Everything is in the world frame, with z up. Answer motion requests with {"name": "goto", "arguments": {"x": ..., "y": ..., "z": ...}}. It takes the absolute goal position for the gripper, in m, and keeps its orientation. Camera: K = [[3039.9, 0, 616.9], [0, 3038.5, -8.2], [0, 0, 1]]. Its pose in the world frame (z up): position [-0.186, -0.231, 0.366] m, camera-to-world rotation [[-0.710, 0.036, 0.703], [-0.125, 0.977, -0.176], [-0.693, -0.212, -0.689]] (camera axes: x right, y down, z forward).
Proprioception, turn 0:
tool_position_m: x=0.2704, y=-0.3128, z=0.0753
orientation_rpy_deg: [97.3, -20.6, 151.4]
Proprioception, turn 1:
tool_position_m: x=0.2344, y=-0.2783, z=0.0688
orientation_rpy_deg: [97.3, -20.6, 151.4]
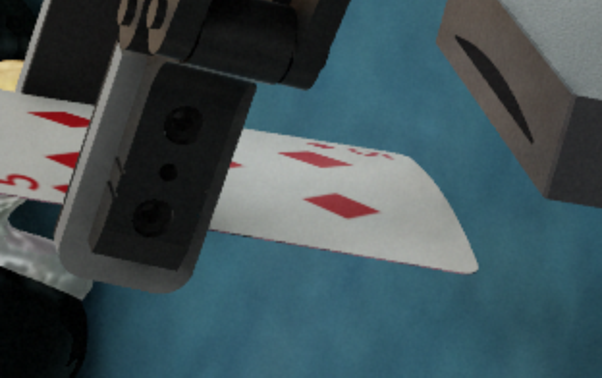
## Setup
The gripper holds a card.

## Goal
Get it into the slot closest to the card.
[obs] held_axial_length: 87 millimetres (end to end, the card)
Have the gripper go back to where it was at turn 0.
{"name": "goto", "arguments": {"x": 0.2704, "y": -0.3128, "z": 0.0753}}
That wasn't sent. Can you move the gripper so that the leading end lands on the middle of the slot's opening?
{"name": "goto", "arguments": {"x": 0.2338, "y": -0.3023, "z": 0.0615}}
